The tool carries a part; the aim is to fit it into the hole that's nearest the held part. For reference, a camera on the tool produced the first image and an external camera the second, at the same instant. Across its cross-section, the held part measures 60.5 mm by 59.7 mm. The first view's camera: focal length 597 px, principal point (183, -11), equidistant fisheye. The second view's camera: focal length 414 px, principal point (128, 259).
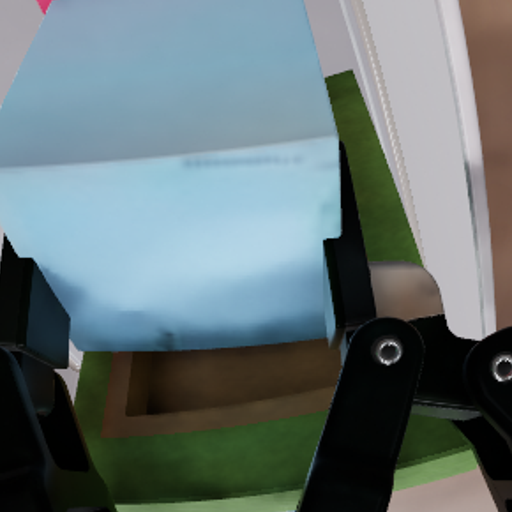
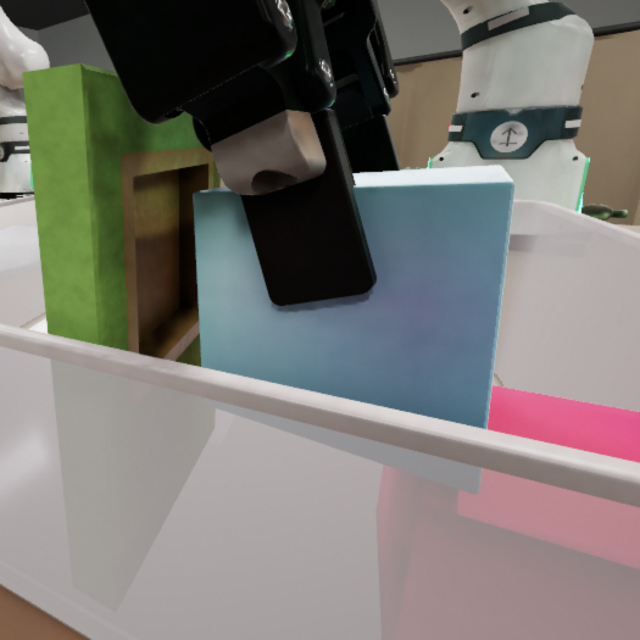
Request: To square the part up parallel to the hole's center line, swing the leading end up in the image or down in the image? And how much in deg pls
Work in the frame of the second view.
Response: 1 degree up
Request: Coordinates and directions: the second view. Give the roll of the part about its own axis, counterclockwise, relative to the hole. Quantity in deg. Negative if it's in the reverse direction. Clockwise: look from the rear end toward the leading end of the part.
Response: -1
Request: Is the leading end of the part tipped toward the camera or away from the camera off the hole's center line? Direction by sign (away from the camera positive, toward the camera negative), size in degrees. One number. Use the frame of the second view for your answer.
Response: 11
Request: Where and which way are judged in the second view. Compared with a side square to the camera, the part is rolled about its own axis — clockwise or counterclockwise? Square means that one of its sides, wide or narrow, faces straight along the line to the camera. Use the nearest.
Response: Counterclockwise
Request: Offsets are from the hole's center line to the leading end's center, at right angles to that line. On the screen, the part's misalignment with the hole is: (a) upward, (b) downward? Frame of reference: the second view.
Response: (b) downward
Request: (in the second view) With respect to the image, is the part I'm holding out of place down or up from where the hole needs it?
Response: down
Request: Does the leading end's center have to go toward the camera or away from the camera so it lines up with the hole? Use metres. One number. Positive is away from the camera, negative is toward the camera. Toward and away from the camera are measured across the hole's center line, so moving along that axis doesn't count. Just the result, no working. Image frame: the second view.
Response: -0.0027
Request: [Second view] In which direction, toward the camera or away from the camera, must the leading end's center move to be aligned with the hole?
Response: Toward
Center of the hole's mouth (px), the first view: (239, 306)
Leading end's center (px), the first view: (208, 247)
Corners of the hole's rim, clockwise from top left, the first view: (146, 247), (333, 202), (369, 377), (124, 417)
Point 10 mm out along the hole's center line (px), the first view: (228, 285)
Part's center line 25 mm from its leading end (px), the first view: (191, 181)
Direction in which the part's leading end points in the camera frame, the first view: [0.18, 0.88, 0.44]
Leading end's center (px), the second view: (243, 277)
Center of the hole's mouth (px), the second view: (178, 260)
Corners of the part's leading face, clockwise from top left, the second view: (191, 192), (276, 176), (277, 332), (201, 404)
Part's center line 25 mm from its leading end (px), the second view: (326, 286)
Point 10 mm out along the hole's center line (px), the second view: (206, 263)
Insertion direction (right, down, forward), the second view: [-0.87, -0.10, 0.48]
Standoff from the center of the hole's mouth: 0.0220 m
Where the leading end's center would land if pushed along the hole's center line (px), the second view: (180, 269)
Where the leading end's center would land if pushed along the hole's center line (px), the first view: (234, 296)
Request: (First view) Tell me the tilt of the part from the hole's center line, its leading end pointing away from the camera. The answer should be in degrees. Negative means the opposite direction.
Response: 7
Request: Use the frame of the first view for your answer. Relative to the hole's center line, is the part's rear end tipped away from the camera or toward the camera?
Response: Toward
